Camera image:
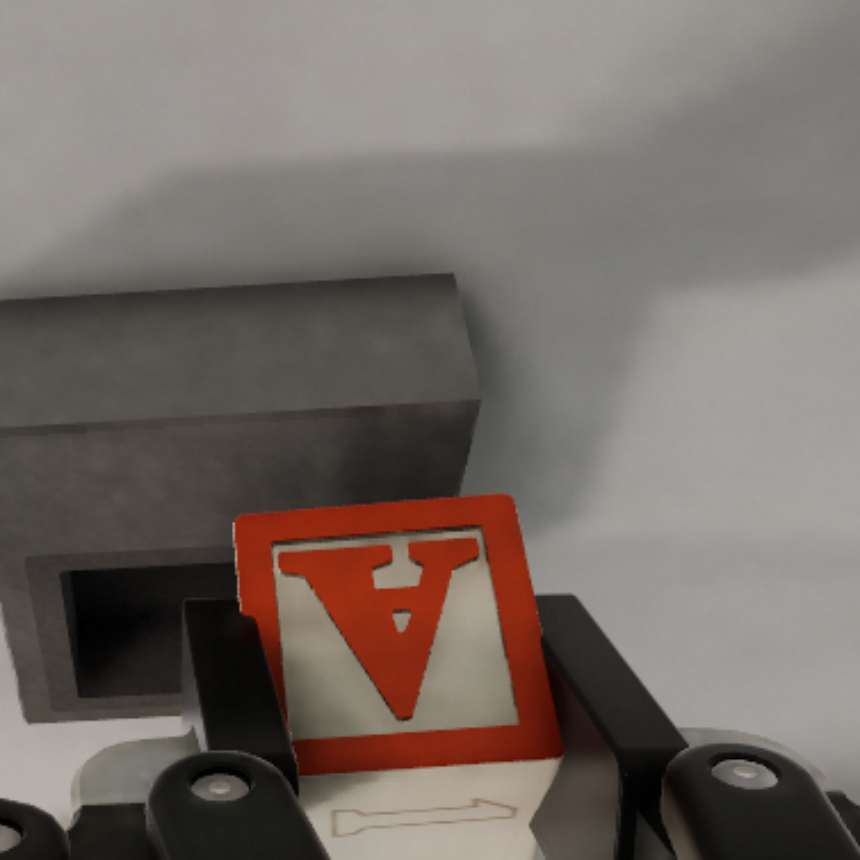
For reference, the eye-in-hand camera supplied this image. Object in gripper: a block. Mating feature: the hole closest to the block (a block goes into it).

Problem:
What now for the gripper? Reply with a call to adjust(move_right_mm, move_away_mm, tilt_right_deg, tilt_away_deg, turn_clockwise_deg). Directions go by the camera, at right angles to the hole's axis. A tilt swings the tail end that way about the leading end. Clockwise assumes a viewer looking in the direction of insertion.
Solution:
adjust(-21.0, 25.8, 1, 0, 4)

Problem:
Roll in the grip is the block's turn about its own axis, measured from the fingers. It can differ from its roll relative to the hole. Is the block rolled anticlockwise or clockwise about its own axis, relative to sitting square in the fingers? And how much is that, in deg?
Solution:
7 deg anticlockwise

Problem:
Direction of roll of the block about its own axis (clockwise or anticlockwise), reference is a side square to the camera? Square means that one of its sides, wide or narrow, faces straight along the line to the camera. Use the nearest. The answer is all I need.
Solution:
clockwise
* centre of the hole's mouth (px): (203, 632)
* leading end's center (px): (370, 570)
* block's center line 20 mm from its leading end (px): (393, 734)
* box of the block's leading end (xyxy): [231, 488, 514, 641]
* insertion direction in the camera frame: [-0.04, -0.80, 0.60]
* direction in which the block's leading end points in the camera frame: [-0.03, -0.81, 0.59]
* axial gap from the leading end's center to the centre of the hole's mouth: 8 mm
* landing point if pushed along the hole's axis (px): (361, 512)
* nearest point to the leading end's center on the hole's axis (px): (208, 687)
